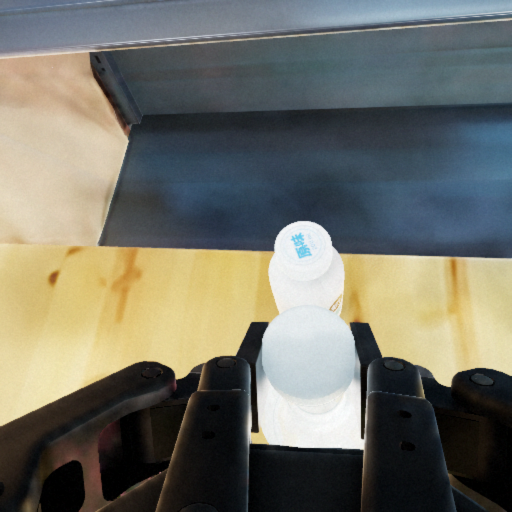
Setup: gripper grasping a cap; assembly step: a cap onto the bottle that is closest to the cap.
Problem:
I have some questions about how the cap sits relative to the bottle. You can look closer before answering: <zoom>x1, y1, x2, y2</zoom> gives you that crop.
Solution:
<zoom>210, 260, 390, 440</zoom>
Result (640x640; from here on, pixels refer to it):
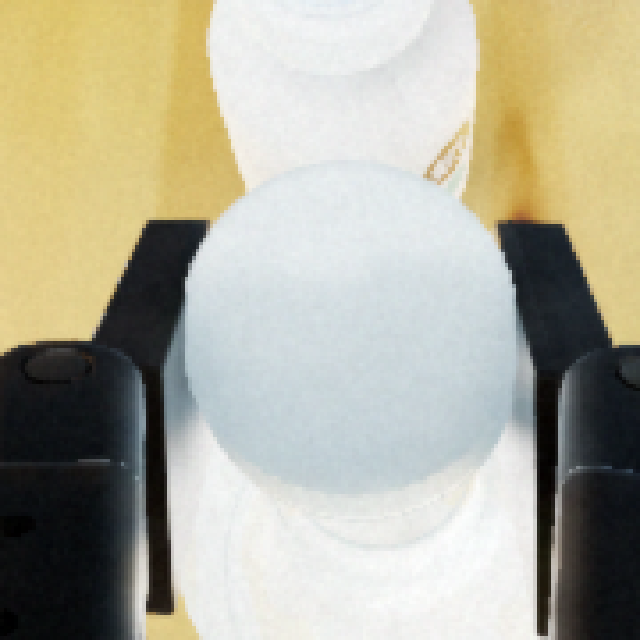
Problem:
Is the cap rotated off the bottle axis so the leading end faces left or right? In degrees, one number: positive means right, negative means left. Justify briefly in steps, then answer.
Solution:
Leading end at (354, 356)
10 mm back along its center line: (348, 329)
If it were straight, that would be at (349, 331)
The difference has a component of 0.9 px left
At about 11.38 px/mm, that's 0.9 / 11.38 = 0.1 mm
Its tail end leans asin(0.1 / 10) = 1° that way, so its leading end points right
Final answer: +1
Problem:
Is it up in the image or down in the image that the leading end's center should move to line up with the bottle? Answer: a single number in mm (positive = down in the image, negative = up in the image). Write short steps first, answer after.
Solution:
Leading end at (354, 356), bottle at (375, 445)
Gap along the axis ≈ 35.2 mm
Pushed straight on, it lands at (366, 425)
Its miss has a component of 20.6 px up in the image
Scale that way ≈ 8.99 px/mm
Offset = 20.6 / 8.99 = 2.3 mm
Final answer: +2.3
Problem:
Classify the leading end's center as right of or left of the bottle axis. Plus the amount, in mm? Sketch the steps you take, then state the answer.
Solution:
Leading end at (354, 356), bottle at (375, 445)
Gap along the axis ≈ 35.2 mm
Pushed straight on, it lands at (366, 425)
Its miss has a component of 7.5 px left
Scale that way ≈ 8.8 px/mm
Offset = 7.5 / 8.8 = 0.9 mm
Final answer: Left, 0.9 mm
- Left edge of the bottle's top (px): (266, 448)
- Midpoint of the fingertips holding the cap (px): (354, 315)
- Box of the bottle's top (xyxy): [267, 337, 485, 561]
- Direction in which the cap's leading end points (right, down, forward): [0.16, 0.45, 0.88]
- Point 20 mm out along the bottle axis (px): (370, 412)
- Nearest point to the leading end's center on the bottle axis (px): (364, 381)
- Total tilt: 1°
